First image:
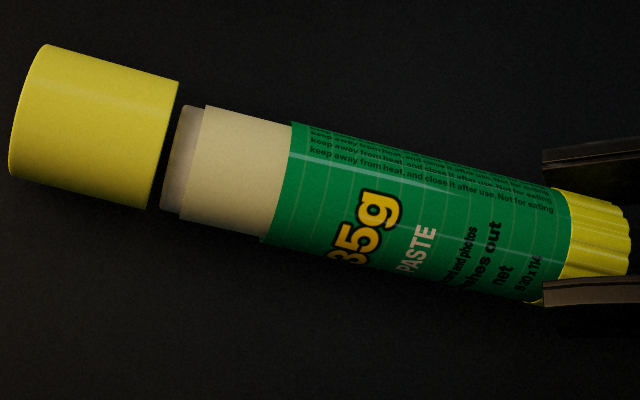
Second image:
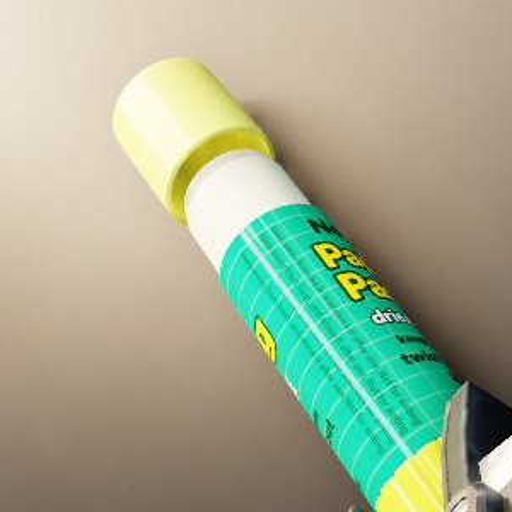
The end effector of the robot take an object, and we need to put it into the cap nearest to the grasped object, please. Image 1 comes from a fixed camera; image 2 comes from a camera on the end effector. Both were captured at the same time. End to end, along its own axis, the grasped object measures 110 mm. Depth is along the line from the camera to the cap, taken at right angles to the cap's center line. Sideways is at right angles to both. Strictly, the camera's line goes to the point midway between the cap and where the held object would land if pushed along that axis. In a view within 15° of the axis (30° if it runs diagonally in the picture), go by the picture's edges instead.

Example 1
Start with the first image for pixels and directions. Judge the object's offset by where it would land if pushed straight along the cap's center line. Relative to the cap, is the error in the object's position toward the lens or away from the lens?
Away from the lens
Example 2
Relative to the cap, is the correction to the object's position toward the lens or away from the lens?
Toward the lens
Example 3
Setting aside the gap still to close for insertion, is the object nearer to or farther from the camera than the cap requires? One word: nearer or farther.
farther
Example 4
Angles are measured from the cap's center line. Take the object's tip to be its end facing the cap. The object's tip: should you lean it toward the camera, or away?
toward
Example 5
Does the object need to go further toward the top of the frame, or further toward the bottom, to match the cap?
Further toward the top
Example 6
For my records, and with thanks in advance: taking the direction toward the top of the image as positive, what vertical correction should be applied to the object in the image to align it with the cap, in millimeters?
+1.8 mm
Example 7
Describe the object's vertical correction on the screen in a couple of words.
Move it up
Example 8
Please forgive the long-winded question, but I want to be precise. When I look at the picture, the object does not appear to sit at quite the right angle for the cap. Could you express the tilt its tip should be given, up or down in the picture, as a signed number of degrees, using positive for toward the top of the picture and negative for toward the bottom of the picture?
+2°
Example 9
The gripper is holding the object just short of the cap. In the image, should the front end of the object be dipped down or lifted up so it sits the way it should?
up
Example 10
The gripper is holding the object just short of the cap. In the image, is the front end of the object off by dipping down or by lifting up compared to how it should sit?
down
